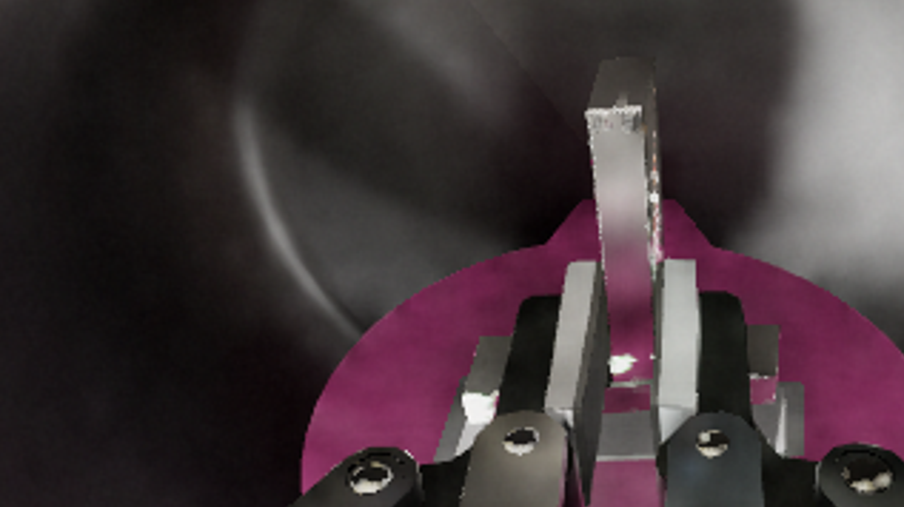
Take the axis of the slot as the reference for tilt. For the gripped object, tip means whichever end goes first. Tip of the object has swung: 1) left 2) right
2
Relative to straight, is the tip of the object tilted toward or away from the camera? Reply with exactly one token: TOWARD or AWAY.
AWAY
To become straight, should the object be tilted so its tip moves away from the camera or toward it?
It should be tilted so its tip moves toward the camera.
